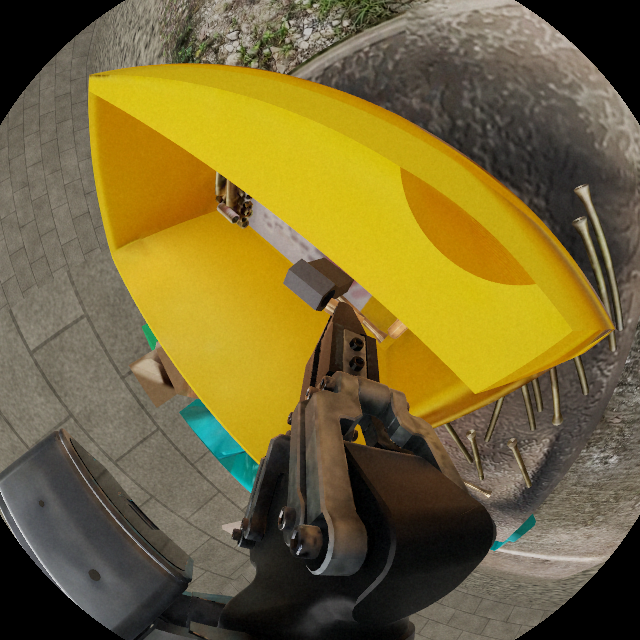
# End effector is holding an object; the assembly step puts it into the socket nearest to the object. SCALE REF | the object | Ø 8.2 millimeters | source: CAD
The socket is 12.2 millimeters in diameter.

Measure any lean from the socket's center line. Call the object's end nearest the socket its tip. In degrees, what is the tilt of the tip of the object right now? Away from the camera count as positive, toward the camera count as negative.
-12°
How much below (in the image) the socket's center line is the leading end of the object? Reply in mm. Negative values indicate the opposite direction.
+2.4
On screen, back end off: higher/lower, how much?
Higher, 8°
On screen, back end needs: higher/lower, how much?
Lower, 8°
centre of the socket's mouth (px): (327, 298)
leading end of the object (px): (327, 304)
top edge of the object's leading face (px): (332, 297)
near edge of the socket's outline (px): (325, 296)
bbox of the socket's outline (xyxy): [320, 289, 335, 307]
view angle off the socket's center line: 74°
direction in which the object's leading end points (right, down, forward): [-0.85, -0.53, 0.05]
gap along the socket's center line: 3.0 mm
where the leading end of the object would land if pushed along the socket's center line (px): (323, 300)
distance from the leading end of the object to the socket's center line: 4.1 mm
